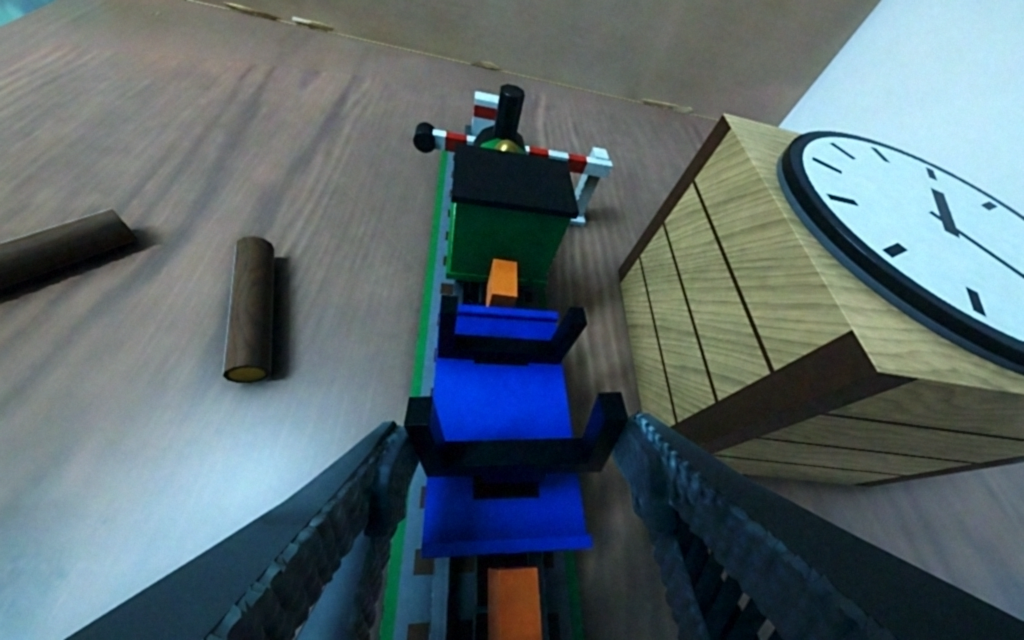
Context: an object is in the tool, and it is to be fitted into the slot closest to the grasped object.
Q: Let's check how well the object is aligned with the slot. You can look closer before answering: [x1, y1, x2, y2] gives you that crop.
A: [440, 360, 620, 540]
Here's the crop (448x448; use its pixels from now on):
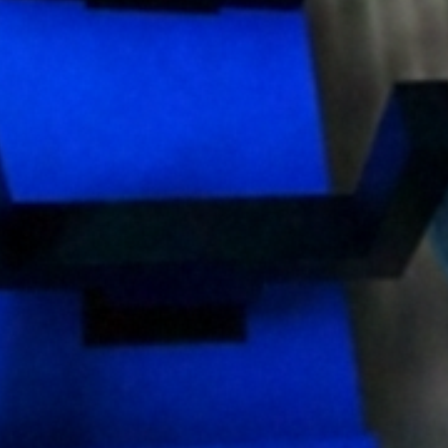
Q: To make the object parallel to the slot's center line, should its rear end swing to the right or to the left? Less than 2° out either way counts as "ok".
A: Right
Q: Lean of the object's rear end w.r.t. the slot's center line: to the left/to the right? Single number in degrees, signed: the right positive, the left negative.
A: -11
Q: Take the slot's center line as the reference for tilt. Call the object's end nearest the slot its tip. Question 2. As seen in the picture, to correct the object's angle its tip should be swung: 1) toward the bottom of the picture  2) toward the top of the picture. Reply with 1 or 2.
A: 2
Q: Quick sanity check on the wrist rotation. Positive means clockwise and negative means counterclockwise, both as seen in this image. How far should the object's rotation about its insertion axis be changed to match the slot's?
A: -2°
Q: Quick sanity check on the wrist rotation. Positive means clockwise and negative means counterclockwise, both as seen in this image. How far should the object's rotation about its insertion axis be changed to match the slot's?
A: -2°
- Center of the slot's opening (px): (164, 299)
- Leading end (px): (183, 280)
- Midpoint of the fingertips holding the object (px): (189, 198)
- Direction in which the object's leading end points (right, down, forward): [-0.01, 0.69, 0.73]
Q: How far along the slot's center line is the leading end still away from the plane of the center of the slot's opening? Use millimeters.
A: Hard to tell when looking along the axis: probably 9 to 24 mm. A look from the side would settle it.
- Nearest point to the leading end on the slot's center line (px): (181, 283)
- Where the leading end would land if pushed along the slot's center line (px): (166, 296)
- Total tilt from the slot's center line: 14°
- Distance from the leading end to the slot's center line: 1 mm
